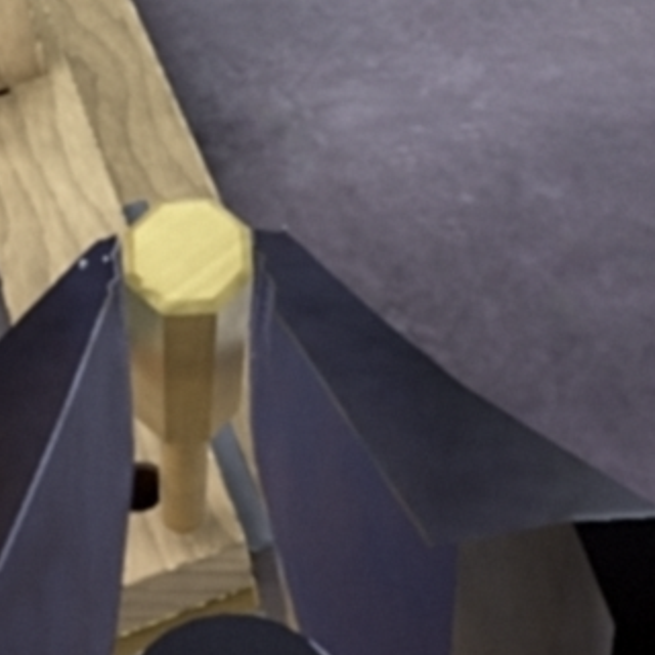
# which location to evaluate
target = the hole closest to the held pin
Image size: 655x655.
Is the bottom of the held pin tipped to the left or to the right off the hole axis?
left

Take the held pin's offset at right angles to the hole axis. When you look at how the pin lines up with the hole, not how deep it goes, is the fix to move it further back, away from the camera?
Yes

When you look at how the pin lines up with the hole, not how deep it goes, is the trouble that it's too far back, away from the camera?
No

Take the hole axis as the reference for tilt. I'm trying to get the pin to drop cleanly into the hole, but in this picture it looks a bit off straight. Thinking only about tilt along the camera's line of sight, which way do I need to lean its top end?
Away from the camera

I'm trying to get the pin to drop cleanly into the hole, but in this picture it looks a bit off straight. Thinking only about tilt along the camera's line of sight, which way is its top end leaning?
Toward the camera
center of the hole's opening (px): [140, 486]
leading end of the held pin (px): [182, 514]
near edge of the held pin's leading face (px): [188, 536]
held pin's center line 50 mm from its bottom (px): [185, 365]
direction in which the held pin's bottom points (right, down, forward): [-0.04, 0.58, 0.82]
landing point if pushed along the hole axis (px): [184, 521]
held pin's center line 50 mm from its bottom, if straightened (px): [121, 281]
